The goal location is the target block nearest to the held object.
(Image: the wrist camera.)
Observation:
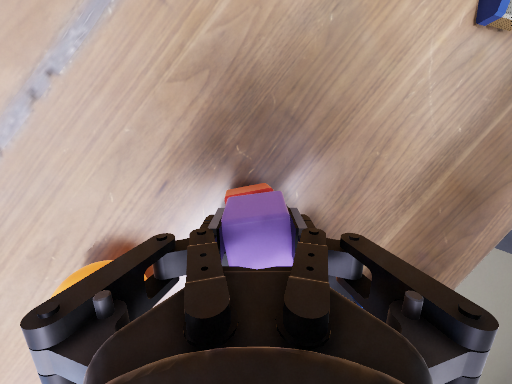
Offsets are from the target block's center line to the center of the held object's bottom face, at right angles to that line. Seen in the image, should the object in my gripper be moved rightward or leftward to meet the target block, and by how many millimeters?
Leftward, 3.4 mm

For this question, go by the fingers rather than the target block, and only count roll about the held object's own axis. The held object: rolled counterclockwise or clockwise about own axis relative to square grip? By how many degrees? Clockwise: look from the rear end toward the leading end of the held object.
counterclockwise, 8°

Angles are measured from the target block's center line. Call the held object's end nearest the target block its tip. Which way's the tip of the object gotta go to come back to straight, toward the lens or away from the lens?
Away

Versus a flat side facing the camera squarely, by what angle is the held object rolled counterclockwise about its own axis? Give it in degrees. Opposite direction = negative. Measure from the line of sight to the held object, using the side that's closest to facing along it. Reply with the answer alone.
7

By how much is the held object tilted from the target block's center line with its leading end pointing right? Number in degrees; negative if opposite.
9

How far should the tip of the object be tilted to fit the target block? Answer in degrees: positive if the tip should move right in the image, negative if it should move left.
-9°

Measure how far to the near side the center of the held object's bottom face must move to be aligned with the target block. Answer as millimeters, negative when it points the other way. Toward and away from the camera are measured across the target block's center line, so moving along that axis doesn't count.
-1.0

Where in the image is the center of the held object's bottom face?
x=258, y=217

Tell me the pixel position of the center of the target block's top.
x=253, y=216

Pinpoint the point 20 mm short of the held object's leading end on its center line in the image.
x=258, y=230

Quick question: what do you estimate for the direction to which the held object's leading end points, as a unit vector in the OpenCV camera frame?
[0.00, -0.35, 0.94]

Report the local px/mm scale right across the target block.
1.2

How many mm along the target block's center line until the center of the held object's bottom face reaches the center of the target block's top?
Can't tell exactly from this far: probably 8 to 28 mm. A closer look would settle it.

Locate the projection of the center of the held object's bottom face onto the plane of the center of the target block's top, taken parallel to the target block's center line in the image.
x=256, y=213

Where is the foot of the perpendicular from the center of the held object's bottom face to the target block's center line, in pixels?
x=254, y=219
